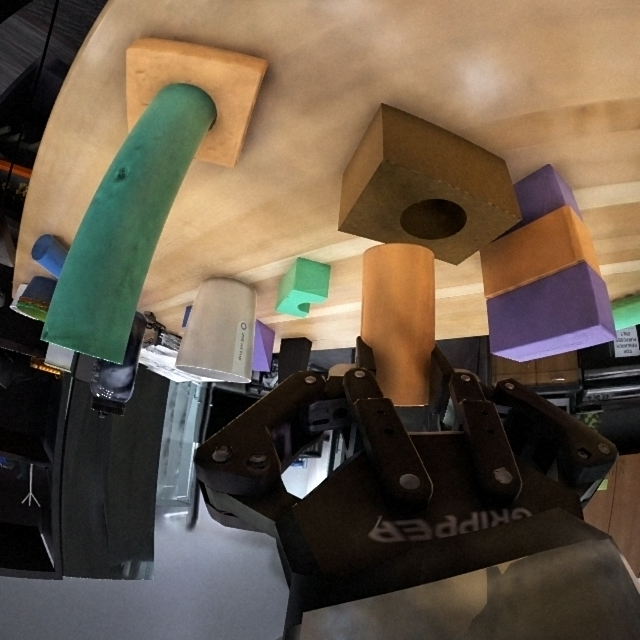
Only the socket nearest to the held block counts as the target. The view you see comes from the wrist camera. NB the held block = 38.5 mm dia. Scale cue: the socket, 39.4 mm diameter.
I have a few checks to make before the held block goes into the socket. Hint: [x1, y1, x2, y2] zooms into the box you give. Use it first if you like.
[240, 70, 580, 410]
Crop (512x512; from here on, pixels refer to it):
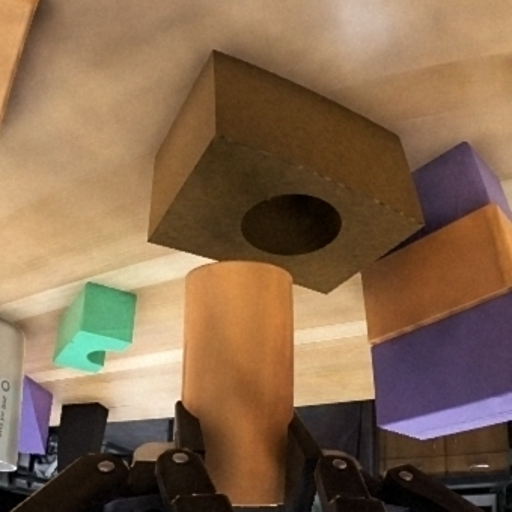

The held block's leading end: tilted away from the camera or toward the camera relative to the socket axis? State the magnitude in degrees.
12° toward

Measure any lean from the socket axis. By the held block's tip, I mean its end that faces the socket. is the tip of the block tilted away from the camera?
no

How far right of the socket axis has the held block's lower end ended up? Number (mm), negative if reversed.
-20.4

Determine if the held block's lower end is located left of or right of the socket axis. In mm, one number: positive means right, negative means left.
-20.4
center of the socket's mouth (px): [291, 227]
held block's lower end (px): [238, 279]
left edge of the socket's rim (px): [240, 228]
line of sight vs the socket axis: 53°
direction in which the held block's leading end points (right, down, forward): [0.06, -0.99, 0.13]
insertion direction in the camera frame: [0.10, -0.94, 0.32]
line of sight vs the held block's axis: 71°
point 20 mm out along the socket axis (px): [295, 271]
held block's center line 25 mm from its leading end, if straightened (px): [238, 344]
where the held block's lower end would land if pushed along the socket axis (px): [237, 222]
